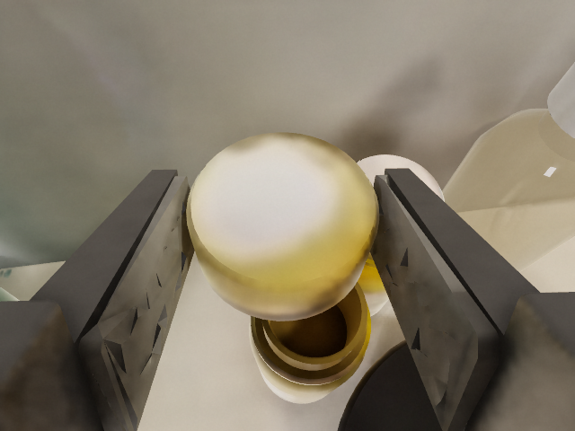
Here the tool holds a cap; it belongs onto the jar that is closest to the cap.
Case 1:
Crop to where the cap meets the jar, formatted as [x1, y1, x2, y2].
[110, 90, 410, 390]
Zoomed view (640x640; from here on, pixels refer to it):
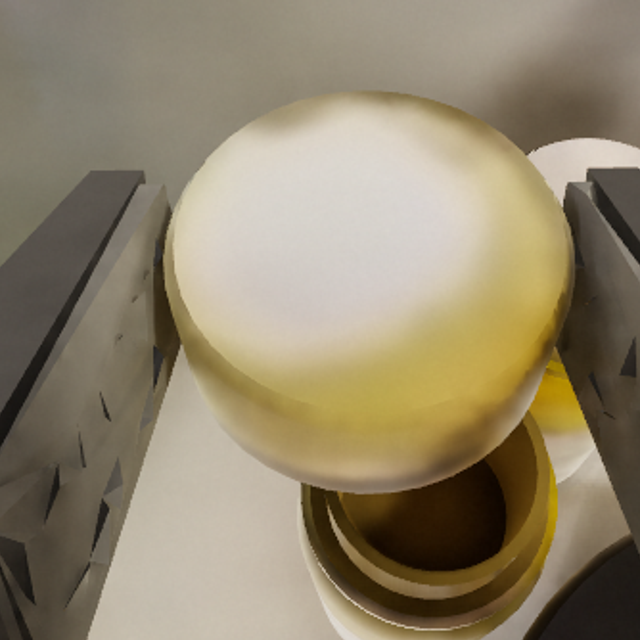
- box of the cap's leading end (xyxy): [188, 186, 544, 498]
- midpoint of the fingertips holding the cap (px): (367, 257)
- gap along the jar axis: 25.9 mm
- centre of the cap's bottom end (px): (368, 323)
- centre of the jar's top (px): (435, 464)
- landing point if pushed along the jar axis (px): (368, 418)
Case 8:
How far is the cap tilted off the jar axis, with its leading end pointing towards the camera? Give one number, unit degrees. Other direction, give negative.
+4
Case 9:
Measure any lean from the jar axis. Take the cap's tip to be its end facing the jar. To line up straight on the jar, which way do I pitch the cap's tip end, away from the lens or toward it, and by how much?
Away from the lens, 4°
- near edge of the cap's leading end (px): (341, 498)
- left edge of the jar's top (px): (322, 449)
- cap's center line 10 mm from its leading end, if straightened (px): (368, 268)
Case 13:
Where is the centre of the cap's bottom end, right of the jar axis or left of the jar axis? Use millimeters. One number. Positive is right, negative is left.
-8.4
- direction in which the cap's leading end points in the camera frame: [-0.03, 0.55, 0.84]
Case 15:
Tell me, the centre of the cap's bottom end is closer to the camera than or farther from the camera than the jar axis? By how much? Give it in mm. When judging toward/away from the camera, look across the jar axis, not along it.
4.4 mm farther
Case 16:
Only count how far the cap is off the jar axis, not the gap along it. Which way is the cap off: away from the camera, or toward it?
away
